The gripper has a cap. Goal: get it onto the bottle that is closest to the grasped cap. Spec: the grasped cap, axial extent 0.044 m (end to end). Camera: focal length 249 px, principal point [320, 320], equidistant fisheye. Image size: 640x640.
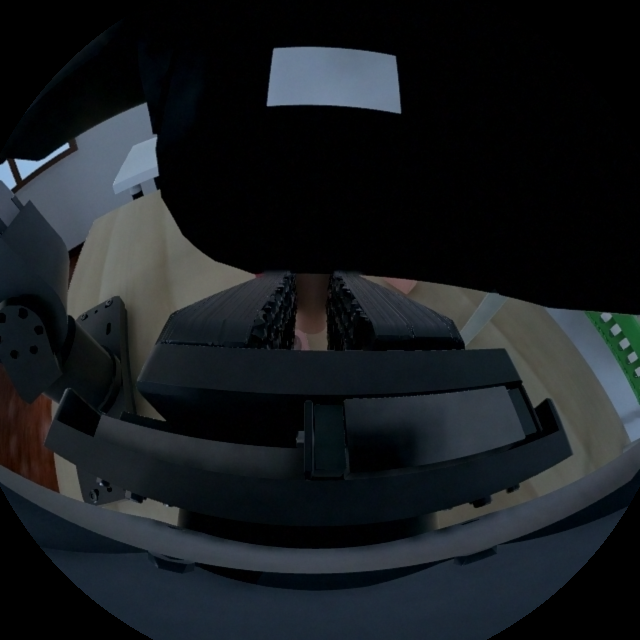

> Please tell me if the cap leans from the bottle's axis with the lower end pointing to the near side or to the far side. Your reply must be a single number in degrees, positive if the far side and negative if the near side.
1
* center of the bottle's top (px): [292, 341]
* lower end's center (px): [311, 320]
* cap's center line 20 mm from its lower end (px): [311, 295]
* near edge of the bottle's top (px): [292, 348]
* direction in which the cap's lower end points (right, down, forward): [-0.04, 0.58, 0.81]
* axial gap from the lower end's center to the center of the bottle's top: 2.21 cm
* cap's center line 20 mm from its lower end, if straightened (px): [312, 295]
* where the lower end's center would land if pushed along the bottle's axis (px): [310, 342]
